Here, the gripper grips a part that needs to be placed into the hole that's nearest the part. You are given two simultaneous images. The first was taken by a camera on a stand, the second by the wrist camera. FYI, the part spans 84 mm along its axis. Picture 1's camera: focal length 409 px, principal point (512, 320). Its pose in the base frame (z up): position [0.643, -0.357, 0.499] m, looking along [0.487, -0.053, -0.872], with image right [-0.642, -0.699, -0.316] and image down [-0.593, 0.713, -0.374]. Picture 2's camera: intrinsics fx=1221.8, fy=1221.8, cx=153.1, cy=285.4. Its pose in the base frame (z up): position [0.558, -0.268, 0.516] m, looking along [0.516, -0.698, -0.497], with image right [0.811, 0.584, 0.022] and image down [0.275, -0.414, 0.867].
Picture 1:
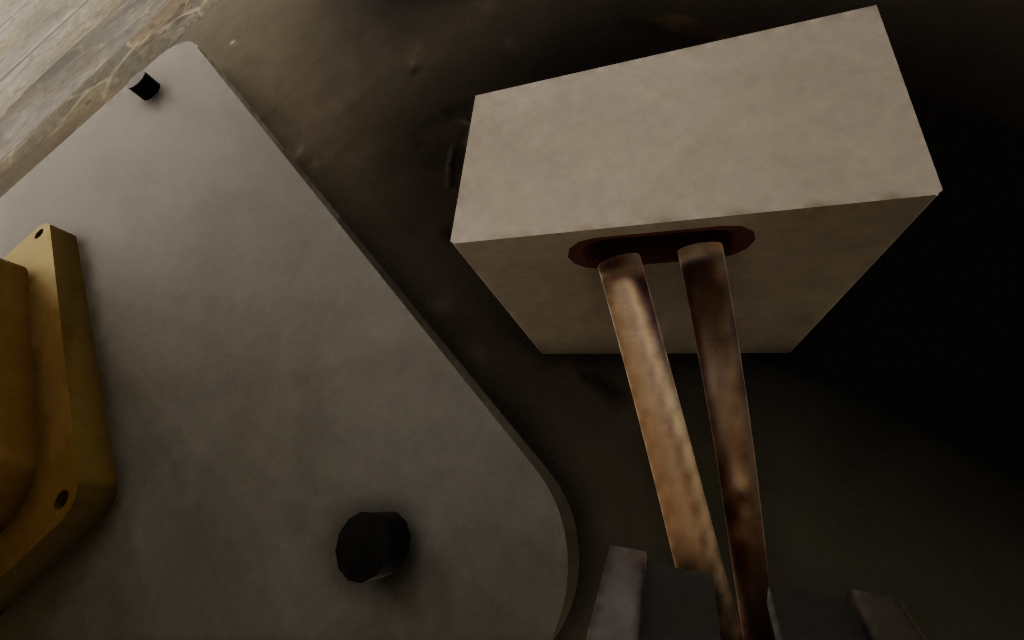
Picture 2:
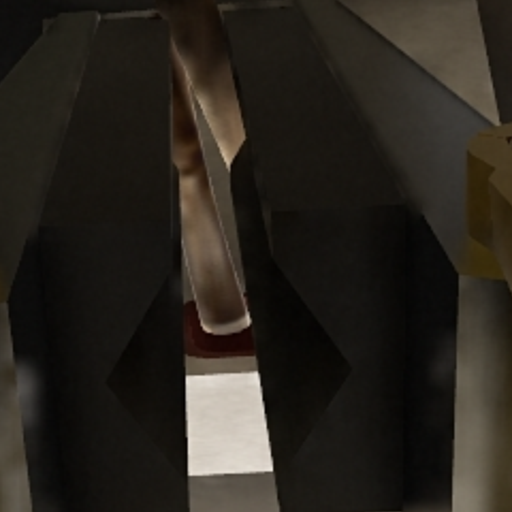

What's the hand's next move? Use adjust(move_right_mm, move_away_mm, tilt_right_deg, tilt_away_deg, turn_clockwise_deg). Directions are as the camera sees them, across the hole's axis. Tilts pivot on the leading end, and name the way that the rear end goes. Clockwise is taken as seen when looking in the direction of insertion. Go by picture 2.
adjust(0.3, 0.2, 8, -1, 0)
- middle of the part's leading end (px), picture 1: (656, 251)
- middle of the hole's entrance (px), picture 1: (654, 249)
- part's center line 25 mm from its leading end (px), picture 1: (685, 382)
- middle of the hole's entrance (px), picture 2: (276, 320)
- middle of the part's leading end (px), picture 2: (274, 319)
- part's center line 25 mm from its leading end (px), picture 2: (243, 233)
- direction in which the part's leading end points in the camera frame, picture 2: [0.25, 0.49, 0.83]
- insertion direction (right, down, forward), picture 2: [0.11, 0.49, 0.86]
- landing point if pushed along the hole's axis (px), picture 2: (274, 321)
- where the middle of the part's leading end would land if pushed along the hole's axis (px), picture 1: (656, 248)
